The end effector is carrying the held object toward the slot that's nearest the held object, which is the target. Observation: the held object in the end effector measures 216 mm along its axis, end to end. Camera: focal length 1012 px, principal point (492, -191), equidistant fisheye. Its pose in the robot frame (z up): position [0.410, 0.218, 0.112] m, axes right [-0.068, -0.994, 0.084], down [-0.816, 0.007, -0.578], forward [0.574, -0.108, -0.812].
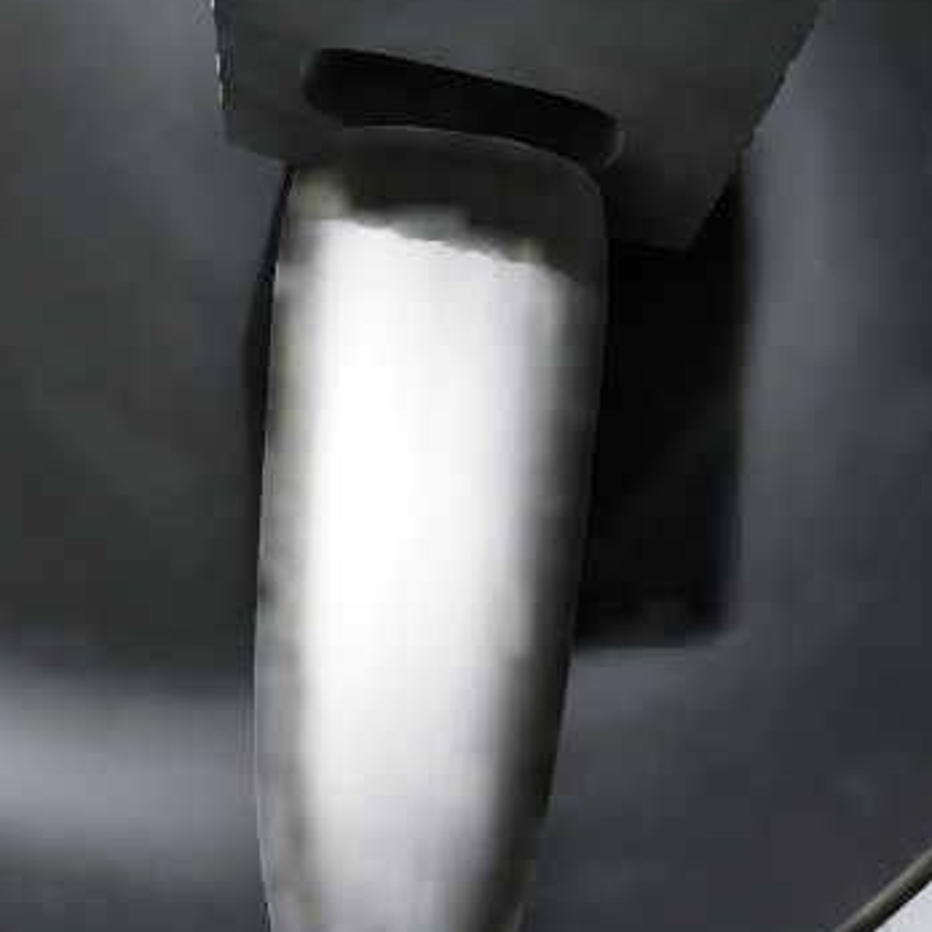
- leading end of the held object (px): (453, 141)
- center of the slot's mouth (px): (458, 116)
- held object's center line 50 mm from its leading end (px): (397, 830)
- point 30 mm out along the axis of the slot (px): (360, 490)
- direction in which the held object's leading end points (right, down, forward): [0.03, -0.50, 0.87]
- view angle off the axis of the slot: 53.2°

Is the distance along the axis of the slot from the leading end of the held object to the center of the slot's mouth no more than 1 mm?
yes
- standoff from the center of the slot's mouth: 1 mm
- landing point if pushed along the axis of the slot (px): (455, 134)
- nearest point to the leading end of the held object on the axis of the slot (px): (456, 124)

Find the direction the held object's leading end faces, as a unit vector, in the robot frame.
[0.90, -0.13, -0.41]

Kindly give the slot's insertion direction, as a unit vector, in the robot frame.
[0.91, -0.26, -0.32]

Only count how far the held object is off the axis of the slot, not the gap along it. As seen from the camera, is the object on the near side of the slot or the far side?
far

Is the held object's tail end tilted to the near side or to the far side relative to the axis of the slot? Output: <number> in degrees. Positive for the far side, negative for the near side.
-6.3

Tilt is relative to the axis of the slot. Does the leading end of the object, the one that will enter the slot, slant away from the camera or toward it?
away

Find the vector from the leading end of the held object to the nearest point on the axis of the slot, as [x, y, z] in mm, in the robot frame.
[0.7, -0.1, 2.2]

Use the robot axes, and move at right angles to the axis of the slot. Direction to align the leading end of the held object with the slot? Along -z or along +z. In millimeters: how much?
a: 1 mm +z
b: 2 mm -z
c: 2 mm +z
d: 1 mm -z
c

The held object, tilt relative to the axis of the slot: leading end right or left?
left

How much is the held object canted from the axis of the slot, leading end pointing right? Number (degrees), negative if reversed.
-7.0

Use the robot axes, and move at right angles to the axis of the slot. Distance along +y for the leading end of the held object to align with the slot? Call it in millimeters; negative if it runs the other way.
0
